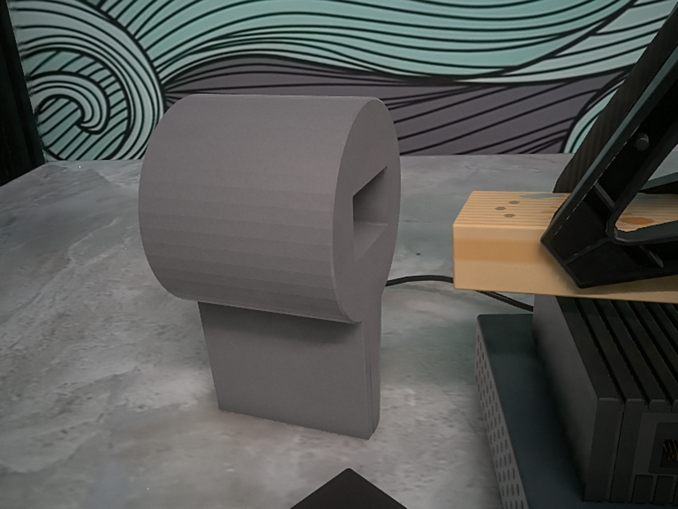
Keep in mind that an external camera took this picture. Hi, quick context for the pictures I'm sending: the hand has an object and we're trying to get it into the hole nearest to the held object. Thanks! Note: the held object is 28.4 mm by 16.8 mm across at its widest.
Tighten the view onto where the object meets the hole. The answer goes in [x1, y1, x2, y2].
[320, 110, 570, 360]
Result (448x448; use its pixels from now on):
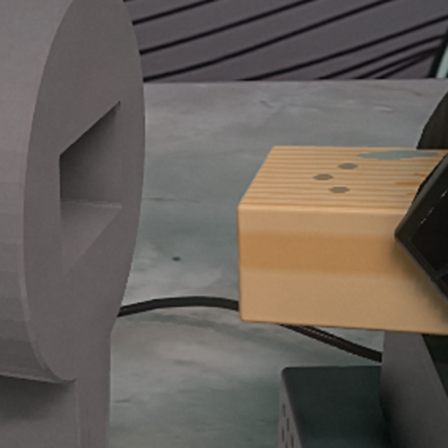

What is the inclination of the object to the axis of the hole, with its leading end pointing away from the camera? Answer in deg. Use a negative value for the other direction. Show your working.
If it were straight, the object would be seen about 81° from end-on
It's seen about 80° from end-on
Its tail end leans 81 - 80 = 1° closer to the camera, so its leading end points farther from the camera
Answer: 1

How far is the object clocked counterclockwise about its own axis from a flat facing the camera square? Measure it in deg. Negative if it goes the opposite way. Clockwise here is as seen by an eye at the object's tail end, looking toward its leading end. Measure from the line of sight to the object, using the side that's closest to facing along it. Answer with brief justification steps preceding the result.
Across its leading end, its midline runs from (254, 172) to (257, 283)
Square to the camera, that would run from (258, 170) to (253, 287)
So it's rolled about 20° counterclockwise
Answer: 20

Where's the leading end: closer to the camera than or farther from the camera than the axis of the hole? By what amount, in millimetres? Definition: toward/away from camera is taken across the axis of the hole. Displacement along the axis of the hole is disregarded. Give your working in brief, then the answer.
Leading end at (255, 229), hole at (93, 184)
Gap along the axis ≈ 24.5 mm
Pushed straight in, it lands at (92, 214)
Its miss has a component of 2.3 px farther from the camera
Scale that way ≈ 1.95 px/mm
Offset = 2.3 / 1.95 = 1.2 mm
Answer: Farther, 1.2 mm

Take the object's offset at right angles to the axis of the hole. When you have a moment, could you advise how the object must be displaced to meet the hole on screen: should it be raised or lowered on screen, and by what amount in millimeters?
Raised, 4.5 mm

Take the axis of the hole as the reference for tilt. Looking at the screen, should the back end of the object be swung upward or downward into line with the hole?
downward

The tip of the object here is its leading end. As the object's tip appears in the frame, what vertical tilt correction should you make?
Tip tilted up
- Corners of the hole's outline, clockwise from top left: (58, 155), (120, 100), (121, 208), (62, 278)
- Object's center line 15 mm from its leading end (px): (364, 233)
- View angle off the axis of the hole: 73°
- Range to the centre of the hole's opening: 17.3 cm
